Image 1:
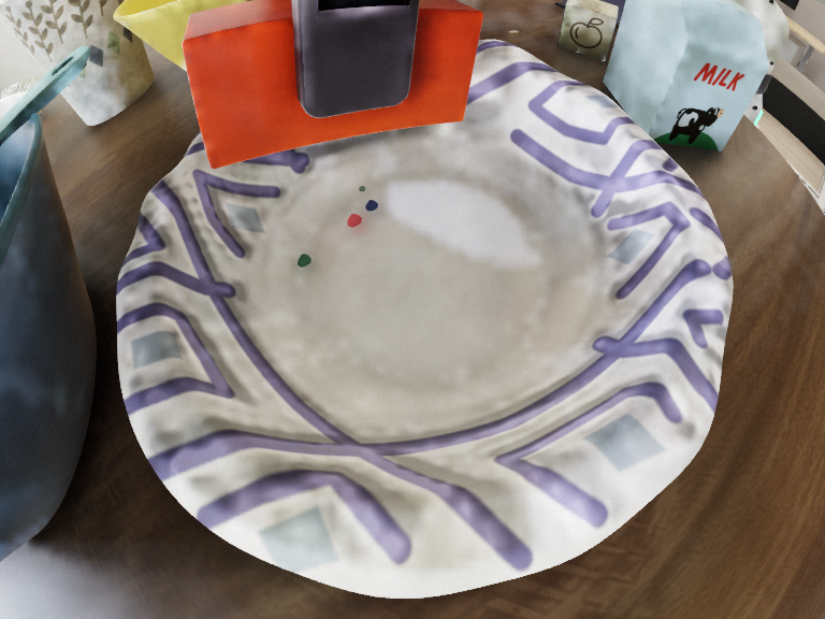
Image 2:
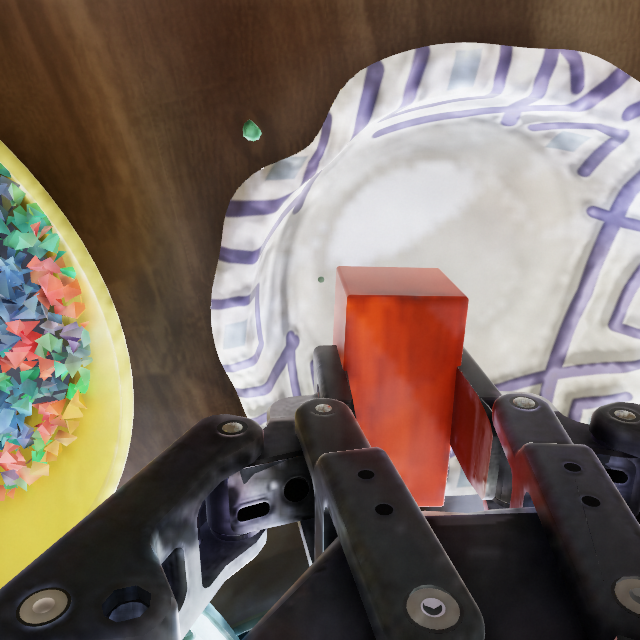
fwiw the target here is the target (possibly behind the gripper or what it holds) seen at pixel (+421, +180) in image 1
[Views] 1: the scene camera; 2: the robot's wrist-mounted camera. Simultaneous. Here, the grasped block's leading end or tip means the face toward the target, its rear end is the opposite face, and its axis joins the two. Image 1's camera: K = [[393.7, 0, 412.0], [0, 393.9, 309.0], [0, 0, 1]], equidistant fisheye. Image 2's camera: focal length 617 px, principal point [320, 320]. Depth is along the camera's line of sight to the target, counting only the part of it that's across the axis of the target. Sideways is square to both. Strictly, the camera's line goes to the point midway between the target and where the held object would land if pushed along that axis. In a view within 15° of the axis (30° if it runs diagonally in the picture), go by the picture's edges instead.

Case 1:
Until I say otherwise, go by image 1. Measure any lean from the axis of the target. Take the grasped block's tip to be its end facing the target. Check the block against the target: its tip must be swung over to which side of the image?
Right

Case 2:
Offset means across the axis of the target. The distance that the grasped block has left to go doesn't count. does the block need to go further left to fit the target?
no

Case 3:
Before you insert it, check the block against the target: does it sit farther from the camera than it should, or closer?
Farther

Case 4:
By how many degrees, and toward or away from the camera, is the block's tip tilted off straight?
7 degrees, toward the camera.
